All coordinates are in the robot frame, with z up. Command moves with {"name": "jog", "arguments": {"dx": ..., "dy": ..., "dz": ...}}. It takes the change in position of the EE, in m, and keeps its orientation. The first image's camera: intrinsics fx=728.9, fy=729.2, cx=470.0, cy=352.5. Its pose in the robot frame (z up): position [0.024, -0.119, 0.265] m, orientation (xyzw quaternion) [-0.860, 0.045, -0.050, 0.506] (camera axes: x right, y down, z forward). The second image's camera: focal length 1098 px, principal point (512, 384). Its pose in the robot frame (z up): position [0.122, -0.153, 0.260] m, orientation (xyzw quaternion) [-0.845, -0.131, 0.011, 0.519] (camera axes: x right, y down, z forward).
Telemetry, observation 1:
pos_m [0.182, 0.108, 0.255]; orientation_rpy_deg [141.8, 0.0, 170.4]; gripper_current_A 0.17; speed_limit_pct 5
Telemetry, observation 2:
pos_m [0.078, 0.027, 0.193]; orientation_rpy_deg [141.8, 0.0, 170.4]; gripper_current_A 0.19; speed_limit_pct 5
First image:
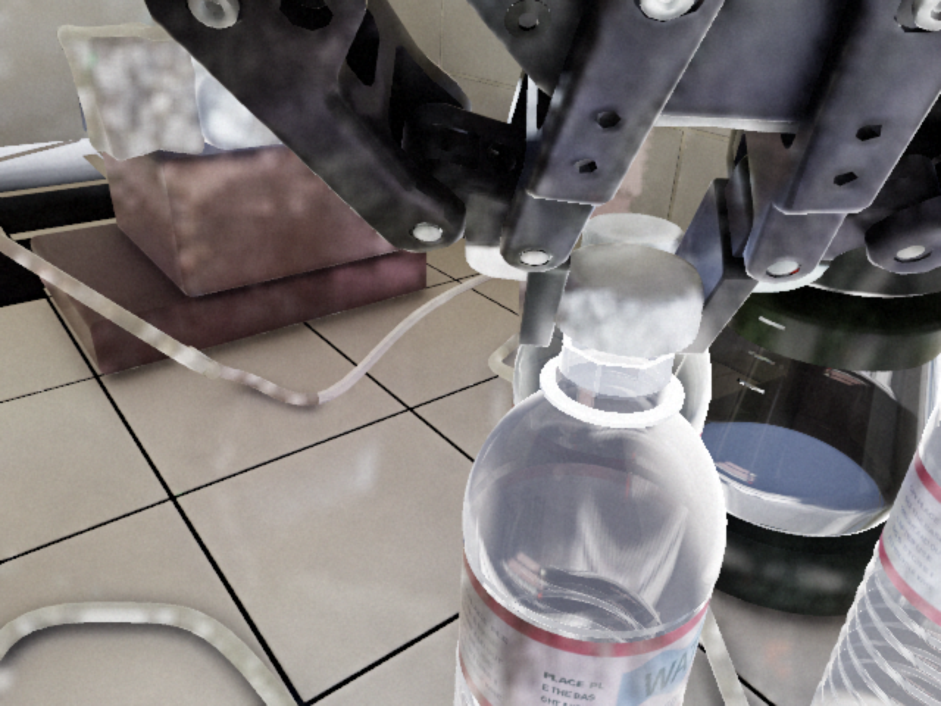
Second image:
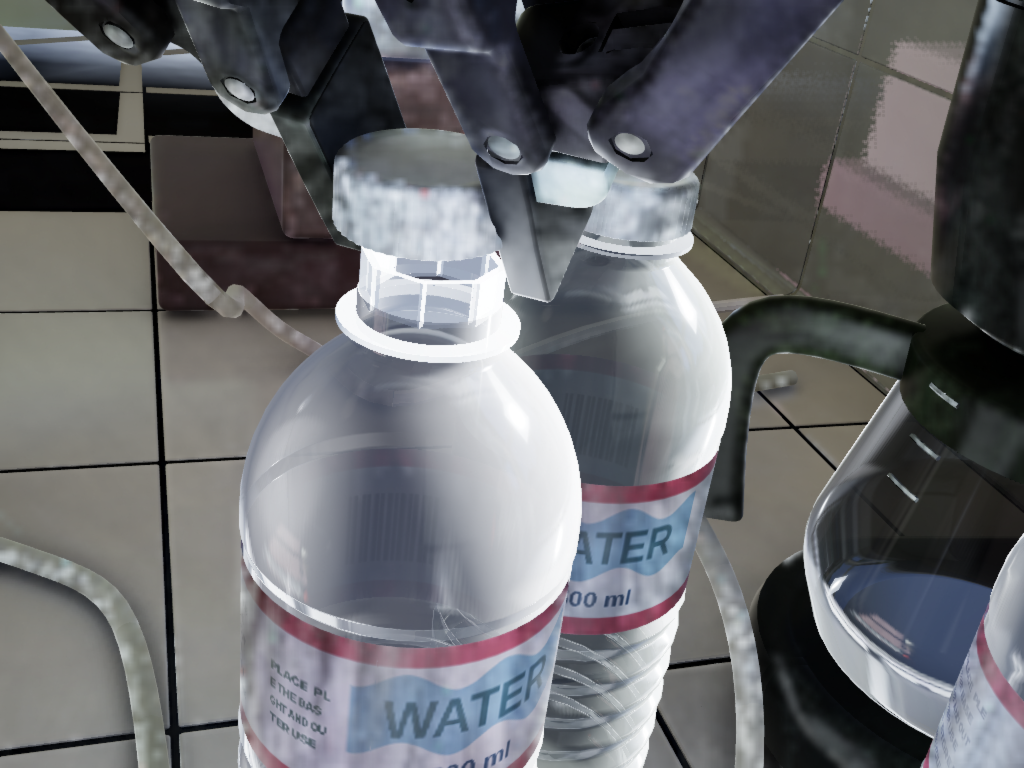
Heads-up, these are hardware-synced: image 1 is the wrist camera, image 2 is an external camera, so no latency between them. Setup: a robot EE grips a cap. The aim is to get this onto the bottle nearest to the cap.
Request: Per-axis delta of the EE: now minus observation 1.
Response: [-0.104, -0.081, -0.062]

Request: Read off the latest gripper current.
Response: 0.19 A

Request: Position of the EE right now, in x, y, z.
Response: [0.078, 0.027, 0.193]
